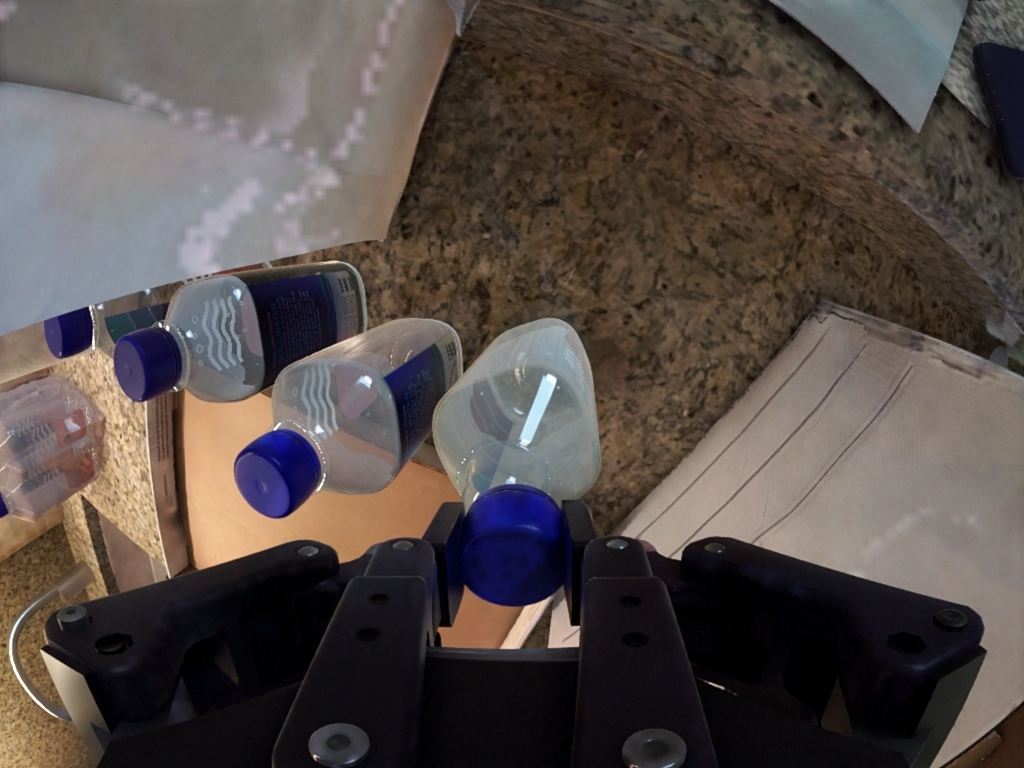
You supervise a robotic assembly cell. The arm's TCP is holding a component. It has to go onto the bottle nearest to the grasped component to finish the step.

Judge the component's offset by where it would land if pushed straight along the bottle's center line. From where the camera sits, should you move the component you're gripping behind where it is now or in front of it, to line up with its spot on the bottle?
Behind

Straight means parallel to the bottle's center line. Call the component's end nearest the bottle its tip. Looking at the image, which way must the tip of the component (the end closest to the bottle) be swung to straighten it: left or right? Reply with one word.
right

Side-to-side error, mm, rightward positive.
7 mm
